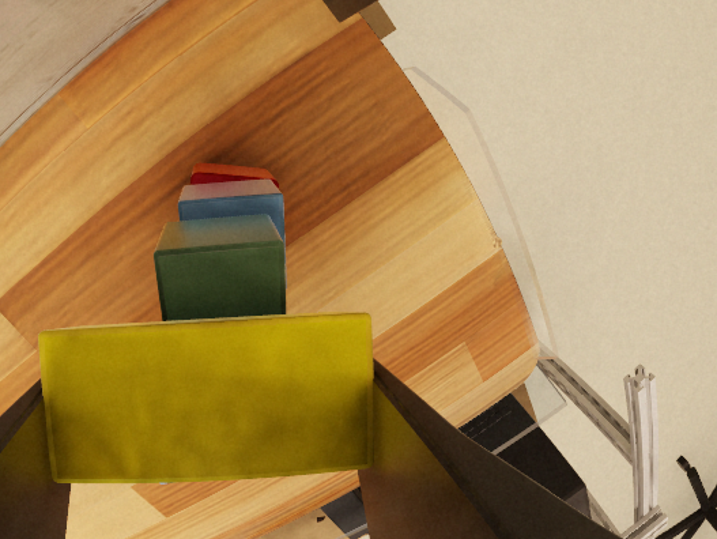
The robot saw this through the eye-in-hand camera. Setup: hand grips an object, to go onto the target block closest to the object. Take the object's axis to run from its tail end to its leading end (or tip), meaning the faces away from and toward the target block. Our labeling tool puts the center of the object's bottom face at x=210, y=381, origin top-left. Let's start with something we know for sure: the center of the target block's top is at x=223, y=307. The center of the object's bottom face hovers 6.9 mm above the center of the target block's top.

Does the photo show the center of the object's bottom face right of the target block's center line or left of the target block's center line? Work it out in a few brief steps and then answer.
Leading end at x=210, y=381, target block at x=223, y=307
Gap along the axis ≈ 6.9 mm
Pushed straight on, it lands at x=210, y=366
Its miss has a component of 15.2 px left
Scale that way ≈ 4.26 px/mm
Offset = 15.2 / 4.26 = 3.6 mm
Answer: left
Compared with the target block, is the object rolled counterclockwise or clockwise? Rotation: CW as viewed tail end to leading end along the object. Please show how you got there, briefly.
Across its leading end, its midline runs from x=83, y=386 to x=338, y=372
Matched to the target block, that would run from x=83, y=390 to x=338, y=369
So it's rolled about 2° clockwise
Answer: clockwise
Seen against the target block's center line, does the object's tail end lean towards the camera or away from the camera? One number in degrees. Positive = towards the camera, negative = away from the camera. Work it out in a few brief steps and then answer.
If it were straight, the object would be seen about 32° from end-on
It's seen about 8° from end-on
Its tail end leans 32 - 8 = 24° towards the camera, so its leading end points away from the camera
Answer: 24
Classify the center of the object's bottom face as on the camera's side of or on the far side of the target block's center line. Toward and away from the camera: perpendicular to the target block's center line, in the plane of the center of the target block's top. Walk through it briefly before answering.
Leading end at x=210, y=381, target block at x=223, y=307
Gap along the axis ≈ 6.9 mm
Pushed straight on, it lands at x=210, y=366
Its miss has a component of 58.3 px away from the camera
Scale that way ≈ 3.8 px/mm
Offset = 58.3 / 3.8 = 15.3 mm
Answer: far side
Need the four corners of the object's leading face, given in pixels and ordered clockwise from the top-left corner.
x=78, y=325, x=335, y=311, x=339, y=432, x=88, y=445
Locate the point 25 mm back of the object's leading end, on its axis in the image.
x=207, y=401
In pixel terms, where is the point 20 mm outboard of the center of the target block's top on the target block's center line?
x=226, y=348
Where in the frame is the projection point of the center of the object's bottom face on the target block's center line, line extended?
x=224, y=320
